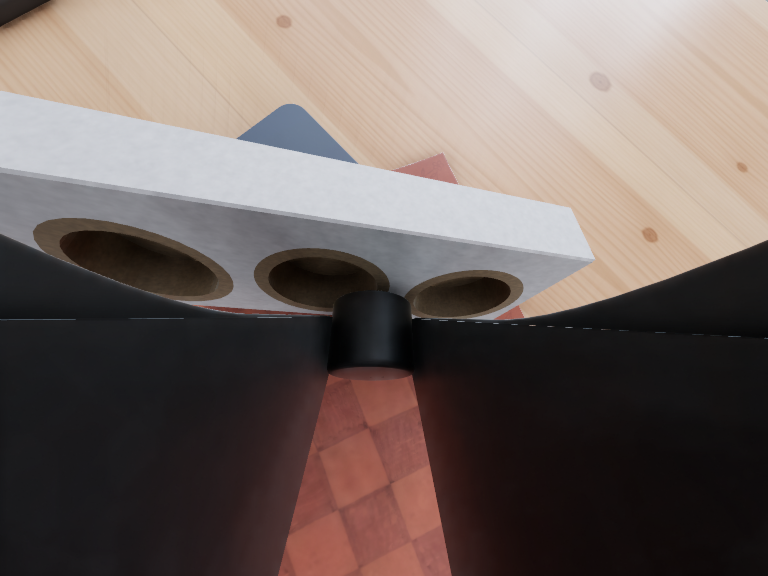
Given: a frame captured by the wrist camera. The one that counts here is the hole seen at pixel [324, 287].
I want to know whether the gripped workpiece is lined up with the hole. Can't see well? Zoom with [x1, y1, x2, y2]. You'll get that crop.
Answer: [160, 220, 450, 510]
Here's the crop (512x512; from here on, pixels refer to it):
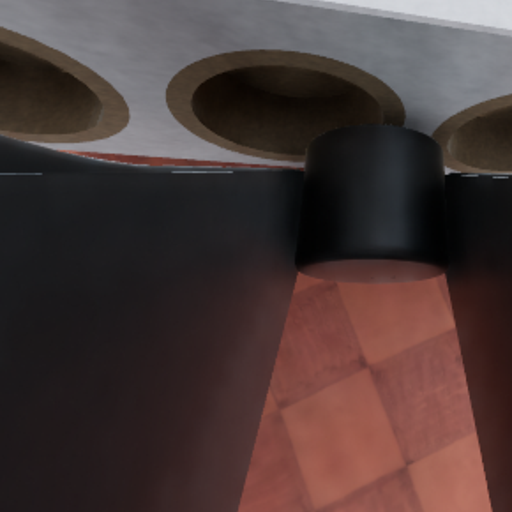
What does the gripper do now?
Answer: Move the gripped workpiece 17 mm left and 11 mm toward the camera. Then slide it straight in.
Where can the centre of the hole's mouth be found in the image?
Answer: (291, 118)
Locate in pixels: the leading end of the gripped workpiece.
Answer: (375, 154)
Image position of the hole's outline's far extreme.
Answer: (296, 154)
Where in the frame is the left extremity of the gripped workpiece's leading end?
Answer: (306, 150)
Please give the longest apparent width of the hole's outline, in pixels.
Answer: 193 px
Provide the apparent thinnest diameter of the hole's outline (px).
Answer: 88 px
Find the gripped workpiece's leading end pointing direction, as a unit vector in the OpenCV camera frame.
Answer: [0.00, -0.88, 0.47]
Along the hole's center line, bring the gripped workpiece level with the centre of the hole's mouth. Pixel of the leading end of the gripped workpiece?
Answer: (375, 146)
